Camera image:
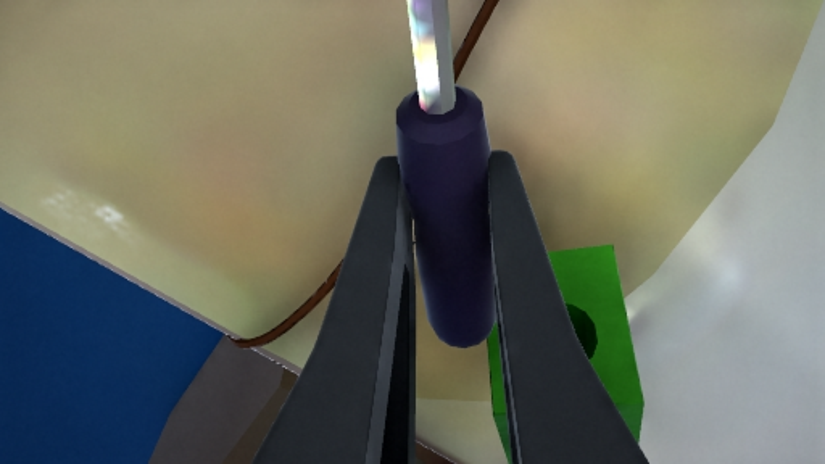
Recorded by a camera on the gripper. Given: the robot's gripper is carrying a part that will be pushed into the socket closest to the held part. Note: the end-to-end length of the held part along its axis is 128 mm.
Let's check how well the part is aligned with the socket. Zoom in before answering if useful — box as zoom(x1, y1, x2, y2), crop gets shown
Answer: zoom(170, 4, 630, 464)
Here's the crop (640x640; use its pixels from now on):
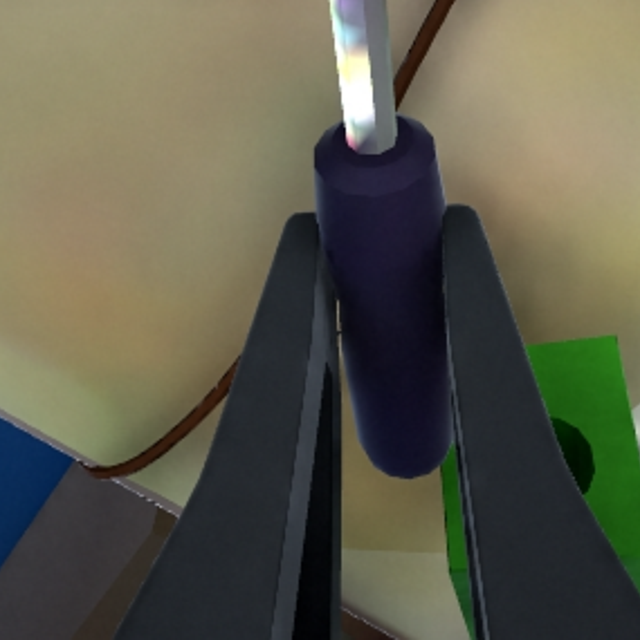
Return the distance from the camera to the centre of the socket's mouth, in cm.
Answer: 14.5 cm
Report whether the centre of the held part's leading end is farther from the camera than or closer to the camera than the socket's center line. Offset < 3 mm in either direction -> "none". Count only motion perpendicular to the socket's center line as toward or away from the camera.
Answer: farther
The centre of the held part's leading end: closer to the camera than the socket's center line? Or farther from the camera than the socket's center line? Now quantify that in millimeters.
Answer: farther, 4.6 mm
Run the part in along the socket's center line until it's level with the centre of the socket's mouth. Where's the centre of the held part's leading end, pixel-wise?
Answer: (412, 458)
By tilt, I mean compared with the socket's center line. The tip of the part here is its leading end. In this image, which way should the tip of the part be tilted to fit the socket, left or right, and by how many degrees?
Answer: Right, 6 degrees
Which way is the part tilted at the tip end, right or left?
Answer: Left
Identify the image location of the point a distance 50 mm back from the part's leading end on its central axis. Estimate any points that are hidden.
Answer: (377, 177)
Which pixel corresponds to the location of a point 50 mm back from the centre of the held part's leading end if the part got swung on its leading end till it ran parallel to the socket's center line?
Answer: (333, 217)
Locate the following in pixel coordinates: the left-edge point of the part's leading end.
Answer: (364, 451)
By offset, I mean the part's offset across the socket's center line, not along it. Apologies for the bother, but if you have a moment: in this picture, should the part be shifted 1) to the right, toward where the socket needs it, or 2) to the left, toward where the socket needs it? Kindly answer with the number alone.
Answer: 1
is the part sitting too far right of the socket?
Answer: no
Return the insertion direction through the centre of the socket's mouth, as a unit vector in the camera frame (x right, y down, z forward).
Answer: [0.20, 0.55, 0.81]
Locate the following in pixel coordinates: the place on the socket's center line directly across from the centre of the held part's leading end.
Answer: (539, 450)
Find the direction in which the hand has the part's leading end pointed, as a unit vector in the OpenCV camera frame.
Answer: [0.11, 0.63, 0.77]
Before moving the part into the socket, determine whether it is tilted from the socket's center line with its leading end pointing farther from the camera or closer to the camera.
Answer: closer
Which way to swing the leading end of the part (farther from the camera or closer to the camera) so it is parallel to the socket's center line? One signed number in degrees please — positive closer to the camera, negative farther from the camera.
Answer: -5
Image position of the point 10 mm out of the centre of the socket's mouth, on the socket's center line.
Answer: (537, 429)
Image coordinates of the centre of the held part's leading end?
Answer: (408, 445)
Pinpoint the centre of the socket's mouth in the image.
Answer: (540, 463)
